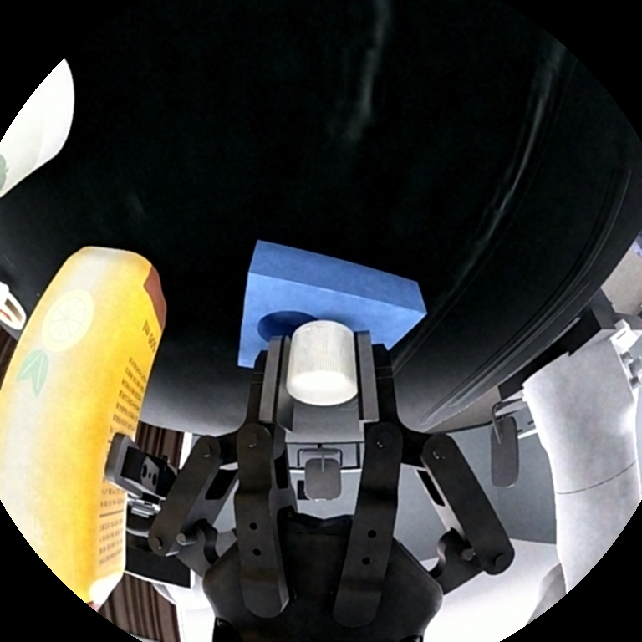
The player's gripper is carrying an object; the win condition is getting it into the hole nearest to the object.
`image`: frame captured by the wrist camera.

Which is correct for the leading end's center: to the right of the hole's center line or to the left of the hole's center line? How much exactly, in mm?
15.3 mm right

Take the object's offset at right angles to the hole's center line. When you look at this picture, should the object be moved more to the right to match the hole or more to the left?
left

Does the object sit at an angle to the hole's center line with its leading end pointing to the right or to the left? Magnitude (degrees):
2.5° right

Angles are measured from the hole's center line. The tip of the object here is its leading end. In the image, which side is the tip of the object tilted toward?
Right

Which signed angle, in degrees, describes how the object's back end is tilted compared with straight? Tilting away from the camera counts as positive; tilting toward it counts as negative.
-7.3°

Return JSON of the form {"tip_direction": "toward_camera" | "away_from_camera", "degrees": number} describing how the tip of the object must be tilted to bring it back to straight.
{"tip_direction": "toward_camera", "degrees": 7.3}

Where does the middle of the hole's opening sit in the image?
[291, 331]

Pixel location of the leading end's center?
[323, 341]

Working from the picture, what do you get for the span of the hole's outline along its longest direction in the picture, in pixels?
68

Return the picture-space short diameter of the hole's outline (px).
37

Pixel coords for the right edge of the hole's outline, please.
[325, 332]

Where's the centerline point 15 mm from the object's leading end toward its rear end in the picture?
[323, 370]

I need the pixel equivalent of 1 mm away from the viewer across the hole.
1.2

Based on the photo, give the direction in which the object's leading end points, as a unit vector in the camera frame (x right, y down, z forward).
[0.03, -0.73, 0.68]

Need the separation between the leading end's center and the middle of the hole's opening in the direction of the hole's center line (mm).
5.5

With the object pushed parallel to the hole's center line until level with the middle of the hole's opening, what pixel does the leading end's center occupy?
[323, 331]
